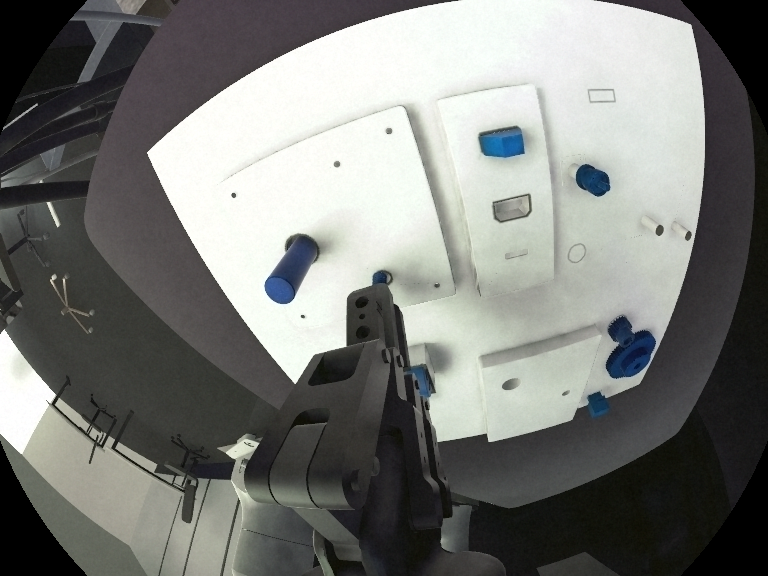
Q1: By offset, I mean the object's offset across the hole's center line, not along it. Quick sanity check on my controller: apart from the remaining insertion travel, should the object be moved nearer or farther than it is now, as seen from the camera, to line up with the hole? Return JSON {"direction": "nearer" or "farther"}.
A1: {"direction": "farther"}

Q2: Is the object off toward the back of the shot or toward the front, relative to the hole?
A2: Toward the front

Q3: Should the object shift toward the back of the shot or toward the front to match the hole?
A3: Toward the back

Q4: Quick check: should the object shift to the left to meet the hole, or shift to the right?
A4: It should shift to the right.

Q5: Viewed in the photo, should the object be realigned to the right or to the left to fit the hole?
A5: Right
